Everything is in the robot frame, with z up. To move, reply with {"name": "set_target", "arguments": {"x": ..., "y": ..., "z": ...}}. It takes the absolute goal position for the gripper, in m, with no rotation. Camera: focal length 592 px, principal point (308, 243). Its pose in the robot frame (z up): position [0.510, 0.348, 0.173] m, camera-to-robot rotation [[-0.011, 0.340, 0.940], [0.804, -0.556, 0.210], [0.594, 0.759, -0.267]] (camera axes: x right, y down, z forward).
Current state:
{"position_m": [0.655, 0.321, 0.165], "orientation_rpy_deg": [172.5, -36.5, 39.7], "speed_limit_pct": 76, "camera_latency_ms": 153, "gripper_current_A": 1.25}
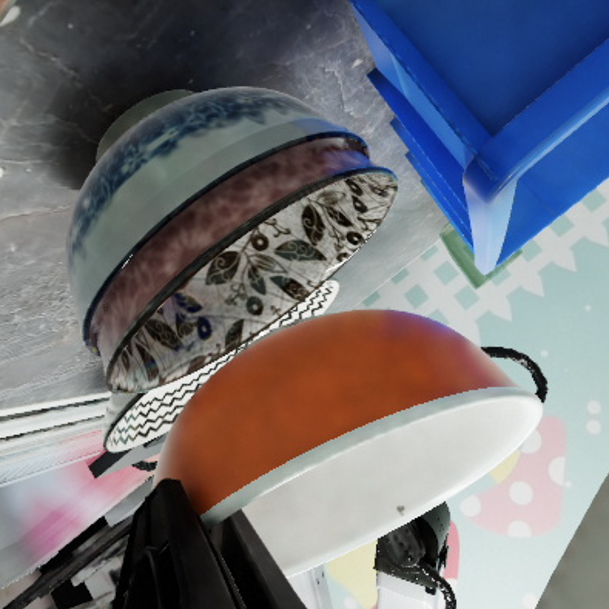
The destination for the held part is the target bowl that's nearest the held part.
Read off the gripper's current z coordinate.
0.165 m
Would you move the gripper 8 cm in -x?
{"name": "set_target", "arguments": {"x": 0.575, "y": 0.321, "z": 0.165}}
